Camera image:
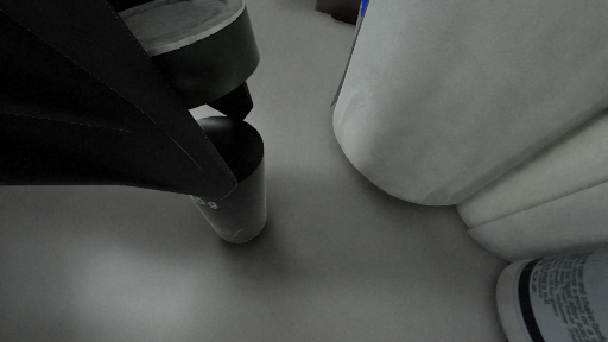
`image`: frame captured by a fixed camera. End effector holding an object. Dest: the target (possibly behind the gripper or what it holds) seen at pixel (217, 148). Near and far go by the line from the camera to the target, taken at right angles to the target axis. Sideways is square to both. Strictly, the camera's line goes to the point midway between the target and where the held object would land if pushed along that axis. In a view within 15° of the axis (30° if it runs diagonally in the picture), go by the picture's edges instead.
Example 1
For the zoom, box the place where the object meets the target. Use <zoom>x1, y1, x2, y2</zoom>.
<zoom>100, 0, 340, 240</zoom>
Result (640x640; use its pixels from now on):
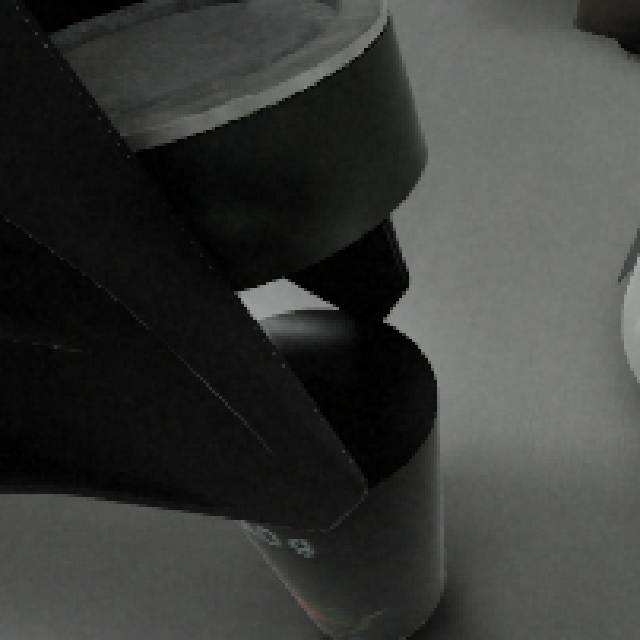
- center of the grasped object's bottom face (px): (243, 187)
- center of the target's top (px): (313, 395)
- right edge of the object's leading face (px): (417, 127)
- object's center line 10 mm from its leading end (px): (183, 81)
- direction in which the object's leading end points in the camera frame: [0.12, 0.59, 0.80]
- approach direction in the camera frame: [-0.14, 0.53, 0.84]
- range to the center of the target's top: 9.7 cm
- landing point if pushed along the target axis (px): (315, 395)
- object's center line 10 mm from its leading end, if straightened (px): (208, 85)
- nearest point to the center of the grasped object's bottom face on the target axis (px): (240, 186)
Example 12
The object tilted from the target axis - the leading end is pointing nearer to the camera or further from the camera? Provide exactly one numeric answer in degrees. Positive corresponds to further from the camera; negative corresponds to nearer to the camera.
-11
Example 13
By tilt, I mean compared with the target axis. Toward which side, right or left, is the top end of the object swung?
left
